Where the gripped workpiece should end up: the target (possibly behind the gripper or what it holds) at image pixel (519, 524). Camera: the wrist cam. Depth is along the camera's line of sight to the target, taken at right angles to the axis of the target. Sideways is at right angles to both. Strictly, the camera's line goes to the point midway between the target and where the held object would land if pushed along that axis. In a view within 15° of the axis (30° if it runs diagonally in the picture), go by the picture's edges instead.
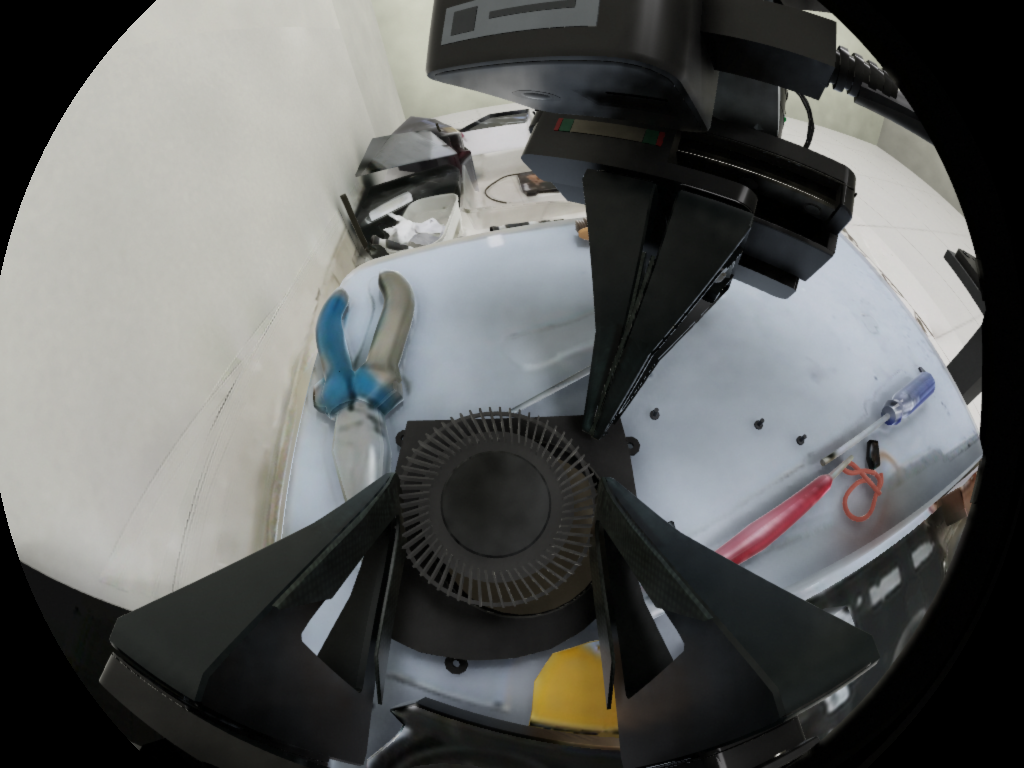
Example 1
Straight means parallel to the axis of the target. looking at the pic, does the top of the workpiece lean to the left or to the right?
right

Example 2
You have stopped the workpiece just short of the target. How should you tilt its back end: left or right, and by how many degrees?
Left, 4°

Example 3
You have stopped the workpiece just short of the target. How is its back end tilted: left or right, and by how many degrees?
Right, 4°

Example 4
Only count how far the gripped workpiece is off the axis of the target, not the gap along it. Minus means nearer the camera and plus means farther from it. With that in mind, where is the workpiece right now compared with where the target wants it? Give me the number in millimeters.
+5 mm

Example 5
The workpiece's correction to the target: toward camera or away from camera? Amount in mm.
Toward camera, 5 mm.

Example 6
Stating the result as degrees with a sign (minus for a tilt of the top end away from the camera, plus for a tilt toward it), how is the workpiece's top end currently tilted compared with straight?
+10°

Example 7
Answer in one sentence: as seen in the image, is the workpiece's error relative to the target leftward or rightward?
Its error is leftward.
